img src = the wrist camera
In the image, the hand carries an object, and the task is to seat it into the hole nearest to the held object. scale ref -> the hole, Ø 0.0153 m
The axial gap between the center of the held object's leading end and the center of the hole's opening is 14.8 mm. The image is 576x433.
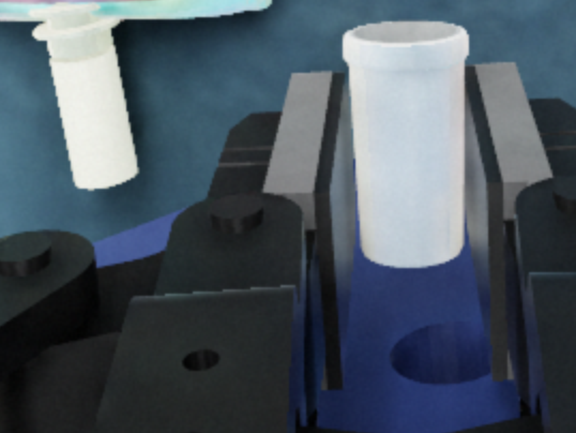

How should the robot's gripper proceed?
Swing the object's tail end 4° left and 4° towards the camera, pivoting on its leading end. Shift the object 3.3 mm right and 1.0 mm away from the camera. Then guide it straight in.
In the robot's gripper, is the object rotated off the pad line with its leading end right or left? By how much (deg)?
Left, 1°
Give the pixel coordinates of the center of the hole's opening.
(449, 351)
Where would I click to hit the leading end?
(412, 250)
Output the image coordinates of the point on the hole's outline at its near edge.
(453, 384)
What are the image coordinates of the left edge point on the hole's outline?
(389, 358)
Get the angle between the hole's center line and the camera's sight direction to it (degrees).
61°
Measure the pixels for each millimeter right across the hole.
7.9
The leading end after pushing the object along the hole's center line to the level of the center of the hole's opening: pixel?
(424, 358)
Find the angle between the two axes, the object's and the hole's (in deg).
6°
